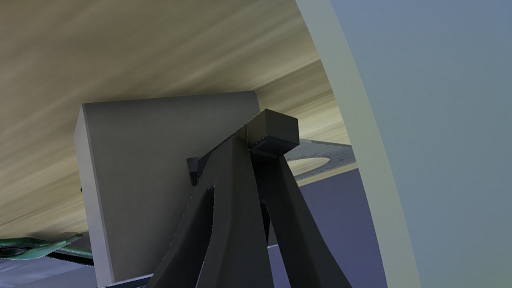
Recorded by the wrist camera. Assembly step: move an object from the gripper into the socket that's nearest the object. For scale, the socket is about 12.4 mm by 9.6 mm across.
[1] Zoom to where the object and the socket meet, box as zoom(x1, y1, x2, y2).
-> zoom(180, 80, 310, 210)
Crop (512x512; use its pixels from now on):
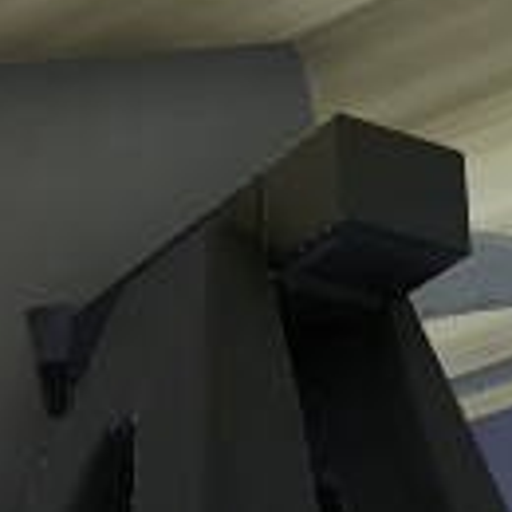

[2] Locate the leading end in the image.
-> (125, 376)

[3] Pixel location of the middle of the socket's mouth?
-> (104, 353)

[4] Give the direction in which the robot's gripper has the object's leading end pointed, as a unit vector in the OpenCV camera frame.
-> [-0.56, 0.39, 0.73]

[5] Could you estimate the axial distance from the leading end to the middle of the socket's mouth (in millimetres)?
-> 4.3 mm

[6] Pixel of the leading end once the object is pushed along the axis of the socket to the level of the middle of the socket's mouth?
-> (109, 388)

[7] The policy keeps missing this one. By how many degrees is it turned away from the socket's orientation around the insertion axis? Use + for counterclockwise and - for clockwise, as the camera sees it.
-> -17°

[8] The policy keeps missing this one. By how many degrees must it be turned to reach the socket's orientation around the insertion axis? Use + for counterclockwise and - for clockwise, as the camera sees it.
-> 17°

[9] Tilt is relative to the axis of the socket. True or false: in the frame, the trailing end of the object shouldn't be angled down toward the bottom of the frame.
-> False

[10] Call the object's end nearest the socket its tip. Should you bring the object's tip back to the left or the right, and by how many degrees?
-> The right, 11°

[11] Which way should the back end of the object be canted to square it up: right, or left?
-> It should be canted left.

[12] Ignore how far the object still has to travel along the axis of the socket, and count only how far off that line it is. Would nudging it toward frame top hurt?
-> No

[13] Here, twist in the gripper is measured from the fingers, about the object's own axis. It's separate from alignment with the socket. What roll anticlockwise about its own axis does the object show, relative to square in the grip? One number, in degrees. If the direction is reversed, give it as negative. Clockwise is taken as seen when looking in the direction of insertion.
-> 6
